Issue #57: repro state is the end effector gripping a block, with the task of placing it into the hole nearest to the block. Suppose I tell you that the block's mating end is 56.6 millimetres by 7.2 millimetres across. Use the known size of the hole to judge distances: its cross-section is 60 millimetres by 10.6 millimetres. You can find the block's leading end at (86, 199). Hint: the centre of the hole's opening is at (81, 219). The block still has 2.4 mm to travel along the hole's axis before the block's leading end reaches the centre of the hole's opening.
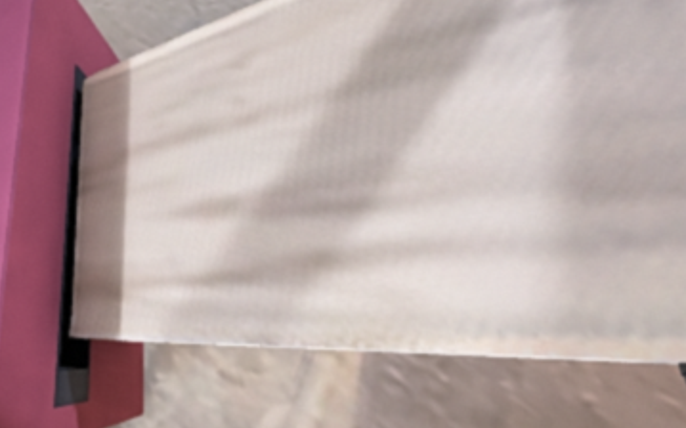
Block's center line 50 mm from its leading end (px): (379, 137)
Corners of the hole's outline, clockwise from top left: (76, 87), (97, 110), (87, 368), (59, 371)
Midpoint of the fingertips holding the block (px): (644, 91)
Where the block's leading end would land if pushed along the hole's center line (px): (76, 200)

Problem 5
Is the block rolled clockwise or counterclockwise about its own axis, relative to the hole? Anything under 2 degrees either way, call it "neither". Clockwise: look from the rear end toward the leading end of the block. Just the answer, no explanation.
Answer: neither

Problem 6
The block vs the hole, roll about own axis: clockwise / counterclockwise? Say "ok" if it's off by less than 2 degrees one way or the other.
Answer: ok

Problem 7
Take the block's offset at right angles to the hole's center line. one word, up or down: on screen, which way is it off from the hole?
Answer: up

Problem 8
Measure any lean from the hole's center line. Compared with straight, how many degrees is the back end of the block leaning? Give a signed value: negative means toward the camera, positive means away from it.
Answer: -6°

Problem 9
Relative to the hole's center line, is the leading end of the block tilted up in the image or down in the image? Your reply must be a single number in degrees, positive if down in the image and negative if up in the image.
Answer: 3

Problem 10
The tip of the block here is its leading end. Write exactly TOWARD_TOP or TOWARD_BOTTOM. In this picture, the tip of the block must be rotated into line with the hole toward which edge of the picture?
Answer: TOWARD_TOP
